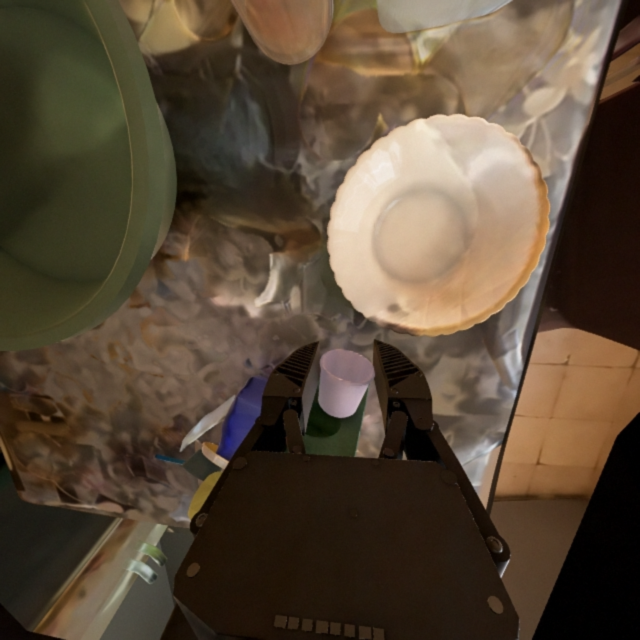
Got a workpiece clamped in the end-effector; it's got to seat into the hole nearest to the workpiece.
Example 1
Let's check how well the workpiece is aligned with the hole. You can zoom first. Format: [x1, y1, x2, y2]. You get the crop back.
[260, 320, 410, 470]
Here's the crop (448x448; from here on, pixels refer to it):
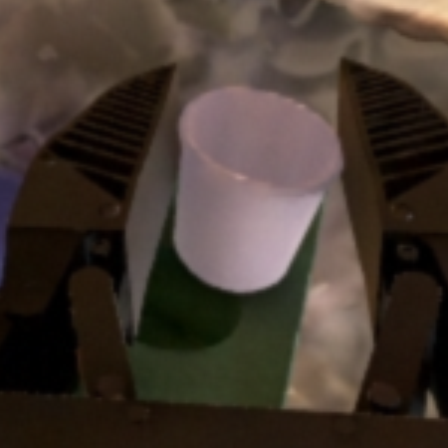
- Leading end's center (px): (230, 250)
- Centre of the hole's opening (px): (165, 293)
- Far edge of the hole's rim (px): (179, 249)
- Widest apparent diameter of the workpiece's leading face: 115 px
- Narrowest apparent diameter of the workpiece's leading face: 79 px
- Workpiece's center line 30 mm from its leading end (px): (255, 159)
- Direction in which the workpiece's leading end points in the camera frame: [-0.18, 0.88, 0.44]
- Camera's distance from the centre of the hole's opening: 21.1 cm
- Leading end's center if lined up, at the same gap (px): (169, 279)
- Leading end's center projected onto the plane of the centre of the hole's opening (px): (226, 263)

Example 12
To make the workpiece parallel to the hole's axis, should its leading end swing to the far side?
No

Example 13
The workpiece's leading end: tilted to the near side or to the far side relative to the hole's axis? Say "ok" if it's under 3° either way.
Far side

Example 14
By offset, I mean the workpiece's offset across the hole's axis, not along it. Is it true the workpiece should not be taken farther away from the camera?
Yes
